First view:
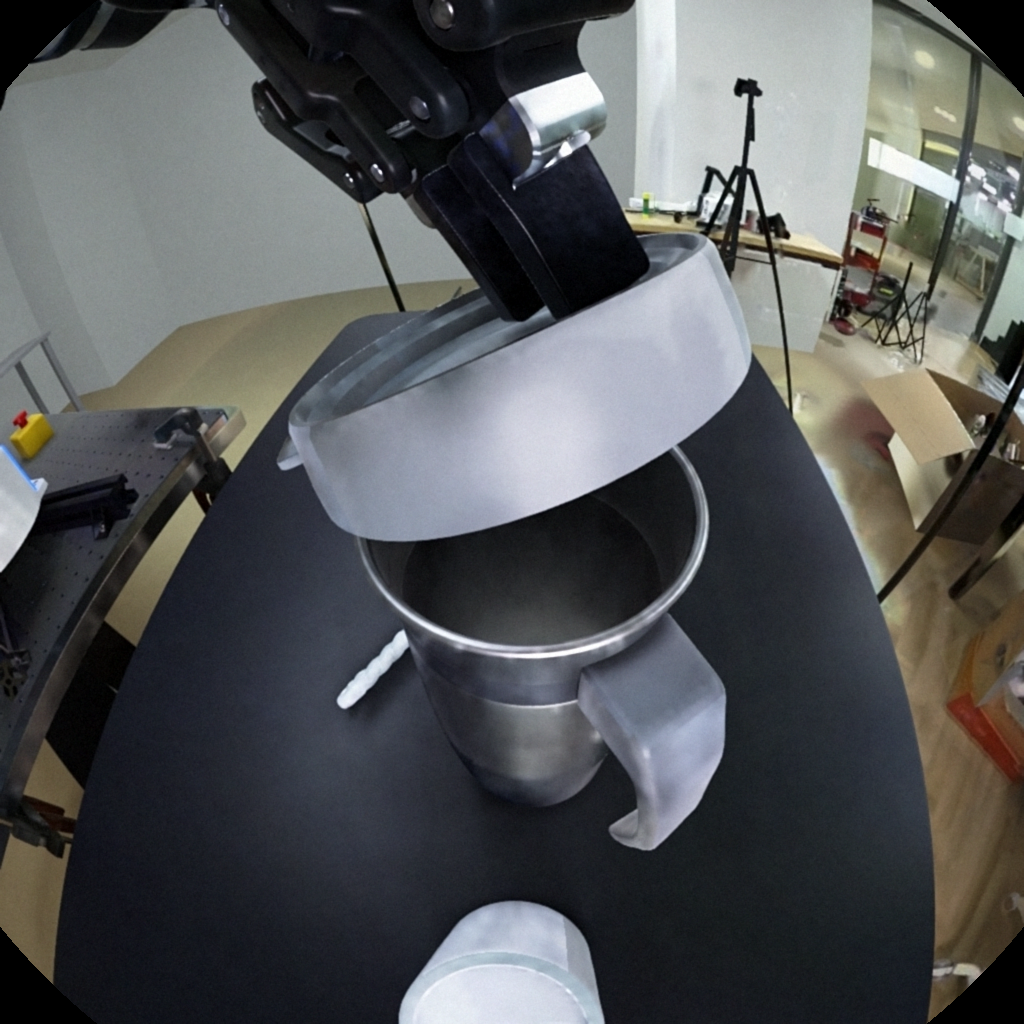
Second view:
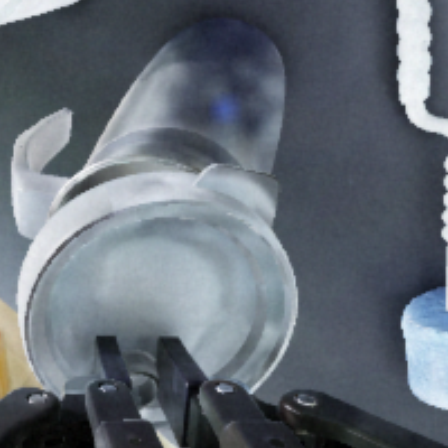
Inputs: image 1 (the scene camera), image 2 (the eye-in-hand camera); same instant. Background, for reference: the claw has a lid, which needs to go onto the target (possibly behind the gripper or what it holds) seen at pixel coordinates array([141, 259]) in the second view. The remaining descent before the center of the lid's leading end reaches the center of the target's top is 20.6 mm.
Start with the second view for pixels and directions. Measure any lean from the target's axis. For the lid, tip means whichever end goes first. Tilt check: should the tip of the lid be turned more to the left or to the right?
right
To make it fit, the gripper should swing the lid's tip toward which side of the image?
Right
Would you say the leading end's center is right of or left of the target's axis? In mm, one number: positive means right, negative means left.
7.5
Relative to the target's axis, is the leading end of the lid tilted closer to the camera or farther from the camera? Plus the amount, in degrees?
15.3° farther
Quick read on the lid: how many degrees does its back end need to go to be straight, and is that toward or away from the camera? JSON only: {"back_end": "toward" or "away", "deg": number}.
{"back_end": "away", "deg": 15.3}
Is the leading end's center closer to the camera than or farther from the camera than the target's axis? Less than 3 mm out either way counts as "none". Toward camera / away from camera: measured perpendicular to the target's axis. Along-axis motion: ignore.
none
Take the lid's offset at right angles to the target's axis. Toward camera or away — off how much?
2.1 mm away from the camera.
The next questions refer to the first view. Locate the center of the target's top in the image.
(528, 485)
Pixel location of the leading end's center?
(521, 390)
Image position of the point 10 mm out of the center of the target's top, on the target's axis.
(527, 451)
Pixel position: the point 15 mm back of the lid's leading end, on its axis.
(492, 326)
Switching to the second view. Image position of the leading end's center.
(147, 301)
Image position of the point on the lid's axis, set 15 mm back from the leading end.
(155, 322)
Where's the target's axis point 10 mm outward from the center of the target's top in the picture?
(136, 273)
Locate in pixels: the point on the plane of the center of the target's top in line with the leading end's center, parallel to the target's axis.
(158, 270)
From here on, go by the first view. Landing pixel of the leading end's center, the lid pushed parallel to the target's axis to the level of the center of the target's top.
(524, 462)
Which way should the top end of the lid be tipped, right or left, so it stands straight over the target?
It should be tipped right.
